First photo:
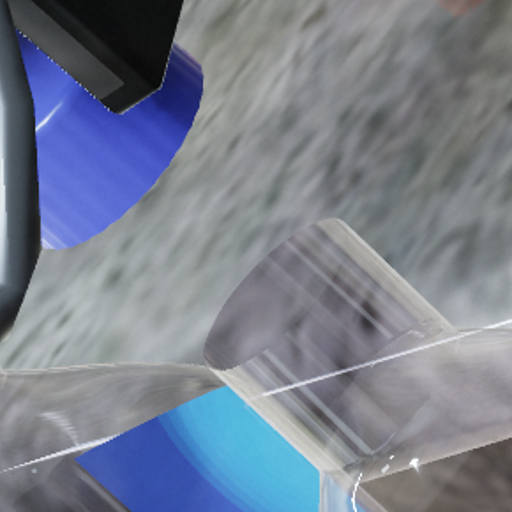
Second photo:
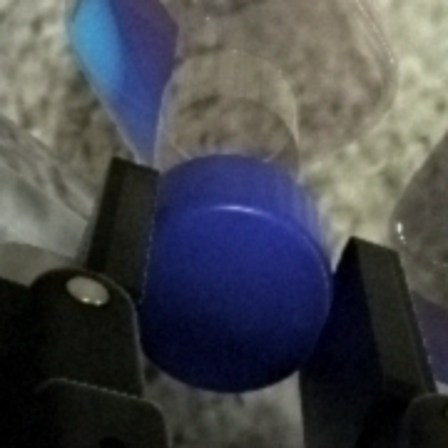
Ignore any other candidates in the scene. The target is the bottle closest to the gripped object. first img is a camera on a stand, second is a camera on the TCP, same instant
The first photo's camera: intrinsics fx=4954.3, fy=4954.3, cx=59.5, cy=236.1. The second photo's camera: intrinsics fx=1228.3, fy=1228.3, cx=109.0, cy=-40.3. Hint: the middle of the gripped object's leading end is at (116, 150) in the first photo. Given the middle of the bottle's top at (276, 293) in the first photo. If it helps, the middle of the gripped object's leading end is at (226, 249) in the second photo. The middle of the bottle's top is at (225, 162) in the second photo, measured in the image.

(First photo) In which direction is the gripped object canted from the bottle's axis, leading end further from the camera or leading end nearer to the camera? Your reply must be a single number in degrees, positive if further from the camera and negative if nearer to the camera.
6
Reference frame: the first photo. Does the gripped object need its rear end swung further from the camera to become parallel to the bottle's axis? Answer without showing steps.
yes
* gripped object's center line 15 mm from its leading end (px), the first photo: (32, 80)
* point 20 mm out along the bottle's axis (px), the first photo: (169, 192)
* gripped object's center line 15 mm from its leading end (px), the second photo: (226, 295)
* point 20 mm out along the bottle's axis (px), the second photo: (223, 220)
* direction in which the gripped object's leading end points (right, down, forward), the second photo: [0.09, -0.20, 0.98]
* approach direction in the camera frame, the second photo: [0.11, -0.31, 0.94]
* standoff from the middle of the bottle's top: 29.1 mm
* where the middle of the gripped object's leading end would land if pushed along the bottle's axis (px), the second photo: (229, 160)
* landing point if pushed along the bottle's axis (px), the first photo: (272, 297)
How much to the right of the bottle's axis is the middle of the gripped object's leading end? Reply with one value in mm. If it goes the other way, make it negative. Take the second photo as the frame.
0.6
